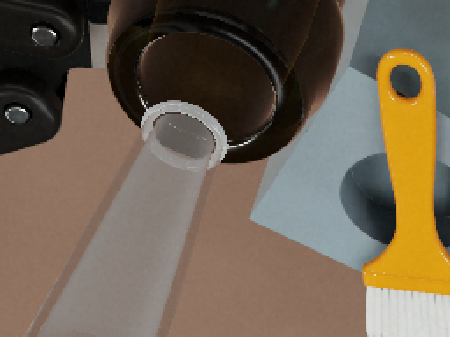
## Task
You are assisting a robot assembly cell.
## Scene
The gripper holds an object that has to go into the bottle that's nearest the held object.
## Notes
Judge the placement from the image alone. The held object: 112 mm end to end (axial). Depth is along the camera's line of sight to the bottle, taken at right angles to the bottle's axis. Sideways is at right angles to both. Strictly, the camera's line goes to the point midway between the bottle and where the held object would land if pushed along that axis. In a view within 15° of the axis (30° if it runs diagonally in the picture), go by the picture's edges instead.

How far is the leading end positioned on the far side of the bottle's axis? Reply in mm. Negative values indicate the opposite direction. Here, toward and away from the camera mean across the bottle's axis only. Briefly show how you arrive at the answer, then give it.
Leading end at (186, 132), bottle at (204, 92)
Gap along the axis ≈ 5.5 mm
Pushed straight in, it lands at (196, 105)
Its miss has a component of 15.5 px away from the camera
Scale that way ≈ 4.99 px/mm
Offset = 15.5 / 4.99 = 3.1 mm
Answer: 3.1
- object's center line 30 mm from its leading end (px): (118, 291)
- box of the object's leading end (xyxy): [142, 97, 229, 165]
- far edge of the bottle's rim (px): (187, 137)
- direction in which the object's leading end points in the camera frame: [0.20, -0.79, 0.58]
